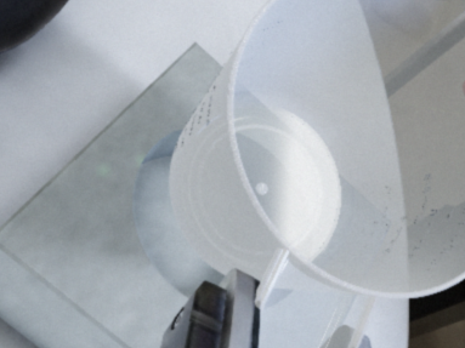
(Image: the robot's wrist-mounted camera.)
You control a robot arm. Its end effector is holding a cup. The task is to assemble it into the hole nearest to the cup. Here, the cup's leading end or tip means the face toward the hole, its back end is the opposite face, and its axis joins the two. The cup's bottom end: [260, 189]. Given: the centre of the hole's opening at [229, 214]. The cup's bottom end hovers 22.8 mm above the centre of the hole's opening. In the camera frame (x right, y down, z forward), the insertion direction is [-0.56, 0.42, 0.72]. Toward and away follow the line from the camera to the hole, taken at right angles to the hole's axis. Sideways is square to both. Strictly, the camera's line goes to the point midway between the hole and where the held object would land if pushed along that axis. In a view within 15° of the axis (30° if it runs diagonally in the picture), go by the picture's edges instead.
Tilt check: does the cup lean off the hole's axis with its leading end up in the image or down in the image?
Up
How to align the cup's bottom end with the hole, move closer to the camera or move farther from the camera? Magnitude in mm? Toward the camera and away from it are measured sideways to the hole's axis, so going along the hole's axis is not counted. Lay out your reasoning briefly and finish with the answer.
Leading end at [260, 189], hole at [229, 214]
Gap along the axis ≈ 22.8 mm
Pushed straight in, it lands at [230, 213]
Its miss has a component of 1.1 px farther from the camera
Scale that way ≈ 2.18 px/mm
Offset = 1.1 / 2.18 = 0.5 mm
So: 0.5 mm closer
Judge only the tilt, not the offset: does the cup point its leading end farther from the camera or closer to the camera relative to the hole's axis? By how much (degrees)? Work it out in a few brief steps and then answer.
If it were straight, the cup would be seen about 40° from end-on
It's seen about 24° from end-on
Its back end leans 40 - 24 = 16° closer to the camera, so its leading end points farther from the camera
So: 16 deg farther
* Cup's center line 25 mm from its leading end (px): [289, 174]
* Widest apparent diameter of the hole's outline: 201 px
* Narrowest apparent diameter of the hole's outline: 164 px
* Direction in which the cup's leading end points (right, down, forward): [-0.43, 0.21, 0.88]
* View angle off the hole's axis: 36 deg
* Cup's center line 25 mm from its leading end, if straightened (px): [299, 158]
